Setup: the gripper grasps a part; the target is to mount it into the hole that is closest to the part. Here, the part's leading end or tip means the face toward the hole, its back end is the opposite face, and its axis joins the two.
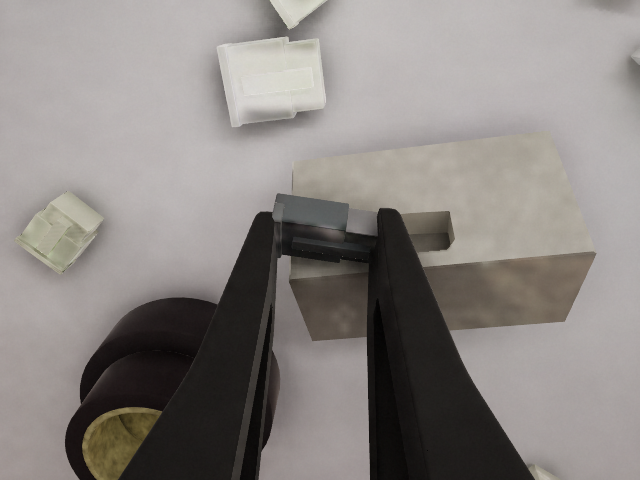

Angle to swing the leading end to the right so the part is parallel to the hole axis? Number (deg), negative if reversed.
+12.2
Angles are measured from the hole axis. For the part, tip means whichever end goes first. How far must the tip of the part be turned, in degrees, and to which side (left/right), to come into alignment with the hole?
12.2 degrees, right
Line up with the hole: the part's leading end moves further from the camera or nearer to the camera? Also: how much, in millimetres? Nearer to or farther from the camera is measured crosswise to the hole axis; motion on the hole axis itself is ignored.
further, 3.6 mm
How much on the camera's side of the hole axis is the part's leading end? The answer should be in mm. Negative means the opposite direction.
+3.6
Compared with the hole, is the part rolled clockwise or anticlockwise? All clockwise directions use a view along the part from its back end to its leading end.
clockwise
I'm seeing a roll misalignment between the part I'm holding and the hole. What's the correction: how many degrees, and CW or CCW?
8.5° CCW
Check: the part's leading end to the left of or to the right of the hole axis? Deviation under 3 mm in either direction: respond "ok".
left
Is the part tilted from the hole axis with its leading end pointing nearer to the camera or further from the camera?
further
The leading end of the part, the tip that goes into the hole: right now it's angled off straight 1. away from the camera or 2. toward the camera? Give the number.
1
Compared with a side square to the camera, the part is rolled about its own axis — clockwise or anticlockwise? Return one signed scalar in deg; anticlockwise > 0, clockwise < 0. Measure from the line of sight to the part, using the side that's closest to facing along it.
-1.1
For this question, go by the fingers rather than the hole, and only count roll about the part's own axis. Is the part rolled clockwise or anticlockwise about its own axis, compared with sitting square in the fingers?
clockwise
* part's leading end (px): (323, 250)
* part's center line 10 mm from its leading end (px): (327, 221)
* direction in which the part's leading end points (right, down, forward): [-0.06, 0.53, 0.85]
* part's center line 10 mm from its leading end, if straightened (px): (315, 218)
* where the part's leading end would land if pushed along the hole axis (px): (326, 260)
